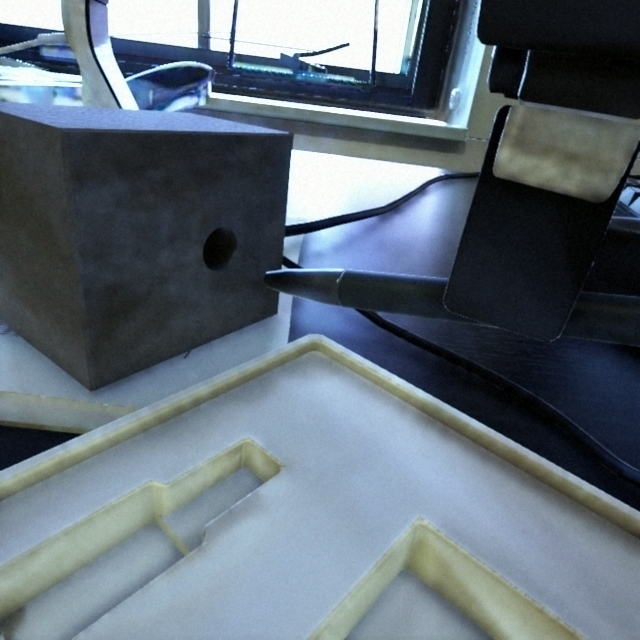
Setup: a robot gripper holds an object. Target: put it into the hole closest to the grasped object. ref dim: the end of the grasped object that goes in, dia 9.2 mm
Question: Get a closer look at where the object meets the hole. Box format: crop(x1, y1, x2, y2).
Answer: crop(170, 140, 430, 400)
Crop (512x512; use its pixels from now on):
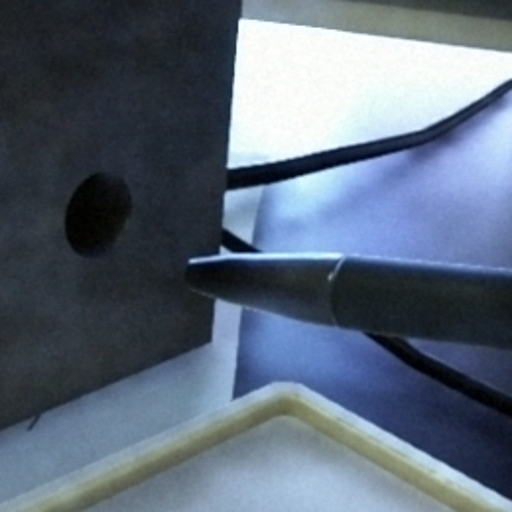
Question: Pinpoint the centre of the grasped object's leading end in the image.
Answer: [193, 274]
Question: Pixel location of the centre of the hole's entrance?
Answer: [99, 215]
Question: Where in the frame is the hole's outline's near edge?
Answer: [68, 202]
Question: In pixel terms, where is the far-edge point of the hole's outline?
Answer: [128, 227]
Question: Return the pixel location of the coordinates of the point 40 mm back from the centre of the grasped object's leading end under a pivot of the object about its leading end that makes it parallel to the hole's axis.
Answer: [462, 386]
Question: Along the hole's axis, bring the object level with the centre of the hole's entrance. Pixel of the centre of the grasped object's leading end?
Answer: [94, 233]
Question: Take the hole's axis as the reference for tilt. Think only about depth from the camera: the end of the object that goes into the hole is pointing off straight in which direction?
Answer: Toward the camera
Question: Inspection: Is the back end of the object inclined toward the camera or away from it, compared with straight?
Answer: The back end is inclined 5° away from the camera.
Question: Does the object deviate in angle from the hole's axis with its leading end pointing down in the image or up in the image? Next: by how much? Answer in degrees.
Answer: down, 14 deg
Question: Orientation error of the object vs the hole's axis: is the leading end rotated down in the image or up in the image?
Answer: down
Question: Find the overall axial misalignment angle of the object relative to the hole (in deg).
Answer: 15 deg
